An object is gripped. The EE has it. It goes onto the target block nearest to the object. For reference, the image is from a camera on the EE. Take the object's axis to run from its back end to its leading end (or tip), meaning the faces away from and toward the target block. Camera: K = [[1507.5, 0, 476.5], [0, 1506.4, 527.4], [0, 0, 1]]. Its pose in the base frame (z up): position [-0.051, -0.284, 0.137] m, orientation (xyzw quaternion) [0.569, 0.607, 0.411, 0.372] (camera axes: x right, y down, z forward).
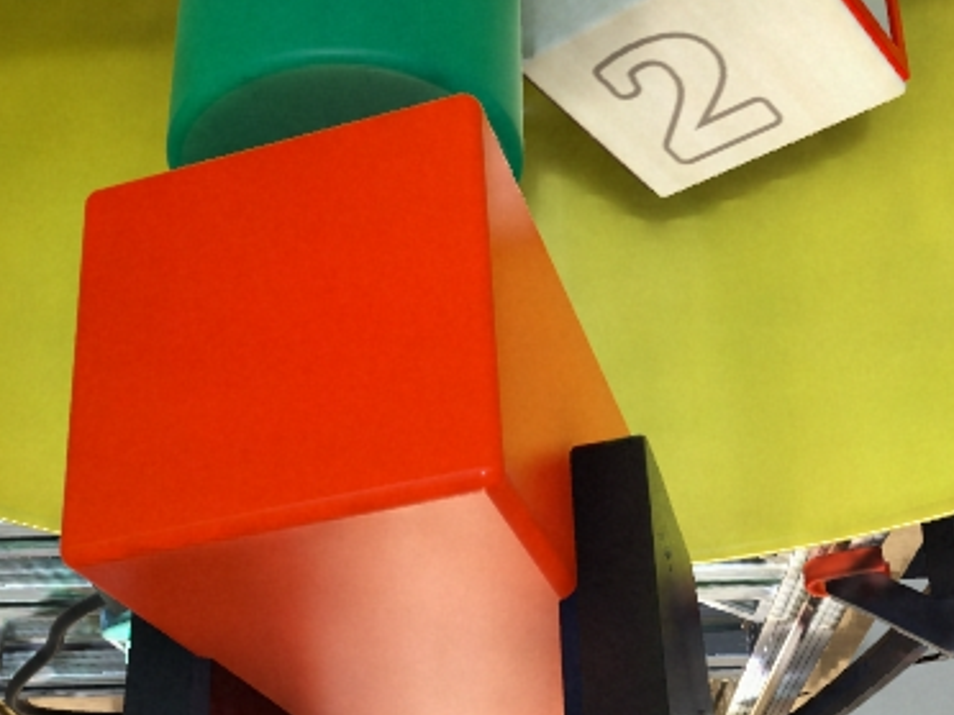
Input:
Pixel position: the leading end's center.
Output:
(414, 346)

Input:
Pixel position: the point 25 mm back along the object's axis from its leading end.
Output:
(428, 621)

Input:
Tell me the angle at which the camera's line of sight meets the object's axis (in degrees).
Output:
58°

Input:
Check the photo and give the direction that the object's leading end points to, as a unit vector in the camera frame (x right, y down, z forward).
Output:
[-0.06, -0.91, 0.42]

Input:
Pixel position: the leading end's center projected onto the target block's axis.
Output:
(344, 270)

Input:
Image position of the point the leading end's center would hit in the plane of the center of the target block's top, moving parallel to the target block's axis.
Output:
(414, 260)

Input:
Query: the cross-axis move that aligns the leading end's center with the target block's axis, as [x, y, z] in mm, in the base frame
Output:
[-11.6, -5.8, 0.0]

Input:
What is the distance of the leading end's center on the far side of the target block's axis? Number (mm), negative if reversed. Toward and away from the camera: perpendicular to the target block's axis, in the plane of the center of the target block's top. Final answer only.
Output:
11.7

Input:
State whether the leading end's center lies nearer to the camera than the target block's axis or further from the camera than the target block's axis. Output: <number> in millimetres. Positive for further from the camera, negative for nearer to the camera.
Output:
11.7

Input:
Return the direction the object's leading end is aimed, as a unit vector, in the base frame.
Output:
[0.04, -0.04, -1.00]

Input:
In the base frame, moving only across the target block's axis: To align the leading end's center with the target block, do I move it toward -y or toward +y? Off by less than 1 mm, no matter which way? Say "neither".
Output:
-y

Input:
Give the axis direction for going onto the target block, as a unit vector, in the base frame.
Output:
[0.00, 0.00, -1.00]

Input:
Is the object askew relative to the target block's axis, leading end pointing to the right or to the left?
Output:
left

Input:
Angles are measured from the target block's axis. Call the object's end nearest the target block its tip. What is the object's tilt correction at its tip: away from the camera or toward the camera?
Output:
The tip needs 2° toward the camera.

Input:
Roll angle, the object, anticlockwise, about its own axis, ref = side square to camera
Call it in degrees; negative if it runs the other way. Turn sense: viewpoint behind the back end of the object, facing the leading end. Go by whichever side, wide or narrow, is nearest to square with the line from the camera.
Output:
17
